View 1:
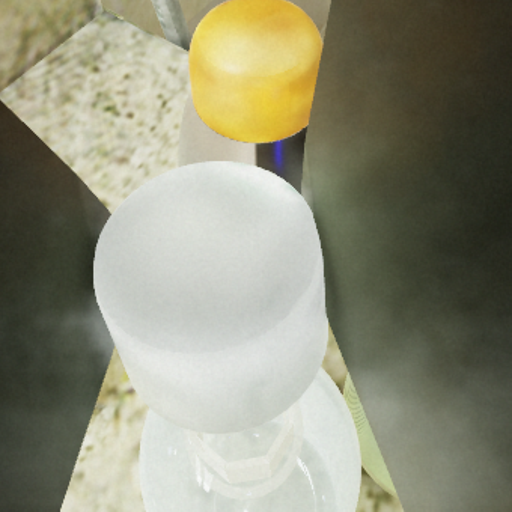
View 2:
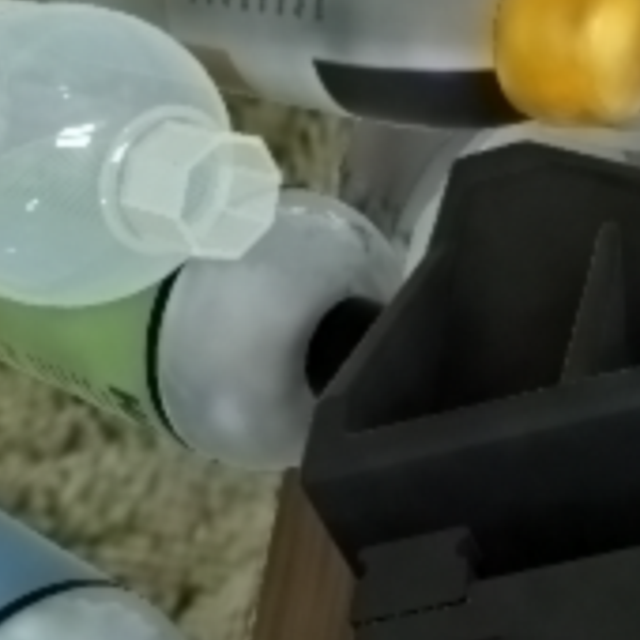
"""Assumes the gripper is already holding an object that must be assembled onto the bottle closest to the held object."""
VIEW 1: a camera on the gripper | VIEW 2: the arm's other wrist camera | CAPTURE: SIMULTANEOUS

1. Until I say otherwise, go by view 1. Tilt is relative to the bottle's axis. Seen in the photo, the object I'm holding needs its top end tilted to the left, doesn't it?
No
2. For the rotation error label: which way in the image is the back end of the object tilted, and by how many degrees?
Left, 3°
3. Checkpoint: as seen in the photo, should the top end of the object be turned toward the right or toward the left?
right
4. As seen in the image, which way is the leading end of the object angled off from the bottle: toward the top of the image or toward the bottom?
bottom
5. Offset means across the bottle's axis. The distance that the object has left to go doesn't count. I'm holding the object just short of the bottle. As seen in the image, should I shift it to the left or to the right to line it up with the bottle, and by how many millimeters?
To the left, 1.1 mm
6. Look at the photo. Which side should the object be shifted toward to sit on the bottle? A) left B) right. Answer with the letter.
A
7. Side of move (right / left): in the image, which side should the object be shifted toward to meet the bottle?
Left
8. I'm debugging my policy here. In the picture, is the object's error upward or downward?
Downward
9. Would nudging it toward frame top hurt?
No
